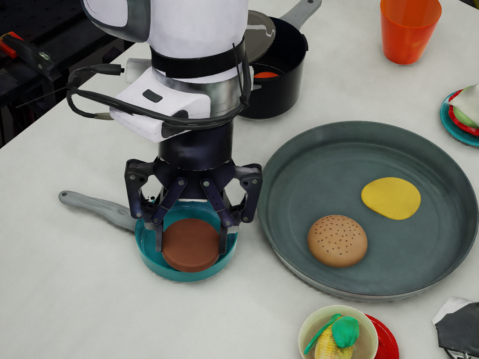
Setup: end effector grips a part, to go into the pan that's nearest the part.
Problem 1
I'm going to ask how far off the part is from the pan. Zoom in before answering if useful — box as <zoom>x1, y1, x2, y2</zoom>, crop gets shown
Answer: <zoom>50, 99, 310, 359</zoom>
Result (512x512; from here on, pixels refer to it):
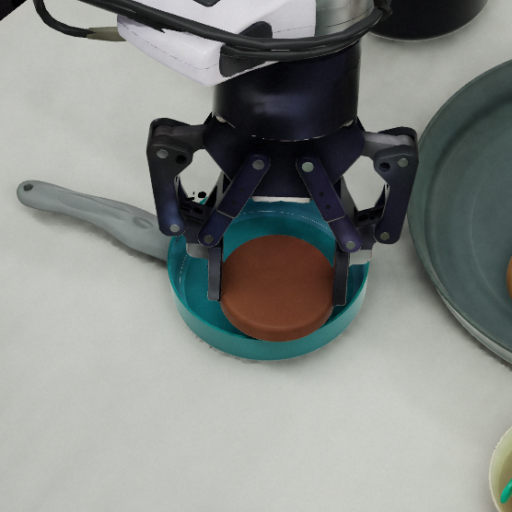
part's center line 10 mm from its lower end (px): (277, 284)
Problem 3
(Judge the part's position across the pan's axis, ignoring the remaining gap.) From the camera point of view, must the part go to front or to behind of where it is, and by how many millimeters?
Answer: To behind, 32 mm
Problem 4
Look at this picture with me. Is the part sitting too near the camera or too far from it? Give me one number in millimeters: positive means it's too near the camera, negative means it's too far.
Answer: +32 mm
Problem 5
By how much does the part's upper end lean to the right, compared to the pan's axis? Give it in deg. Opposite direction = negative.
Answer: 1
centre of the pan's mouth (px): (268, 257)
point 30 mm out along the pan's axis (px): (267, 224)
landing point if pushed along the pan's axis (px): (277, 303)
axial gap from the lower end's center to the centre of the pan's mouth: 8 mm
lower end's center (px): (277, 294)
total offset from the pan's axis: 32 mm
